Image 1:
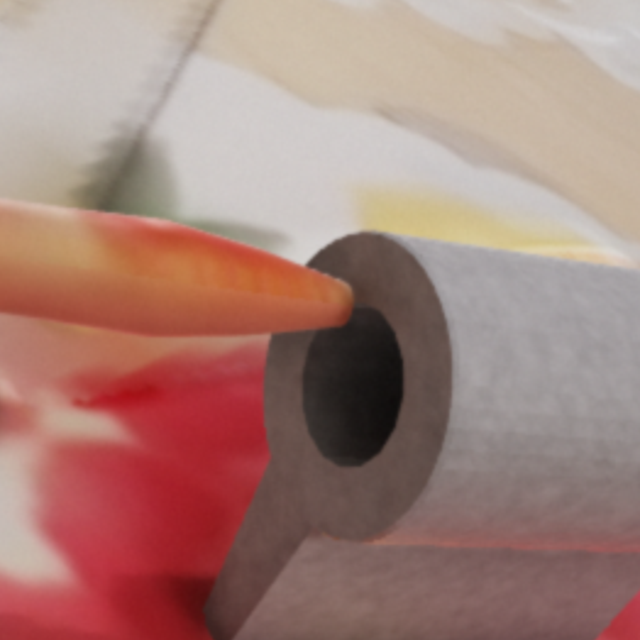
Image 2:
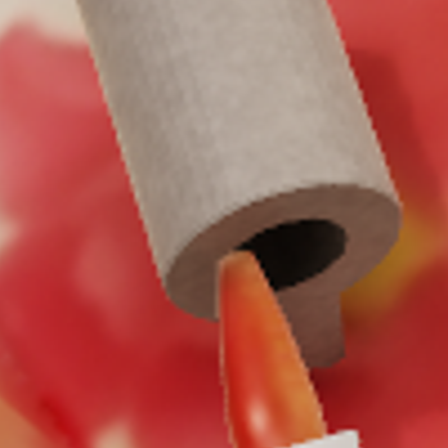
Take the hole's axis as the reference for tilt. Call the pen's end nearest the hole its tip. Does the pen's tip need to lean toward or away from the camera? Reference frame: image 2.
It needs to lean away from the camera.
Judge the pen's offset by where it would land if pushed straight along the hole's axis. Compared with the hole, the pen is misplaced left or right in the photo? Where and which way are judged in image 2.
Left
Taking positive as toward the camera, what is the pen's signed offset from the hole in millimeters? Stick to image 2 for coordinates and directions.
+5.2 mm
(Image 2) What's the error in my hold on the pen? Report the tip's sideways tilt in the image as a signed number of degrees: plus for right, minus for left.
3.7°
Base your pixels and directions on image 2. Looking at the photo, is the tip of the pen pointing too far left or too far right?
It's pointing too far right.
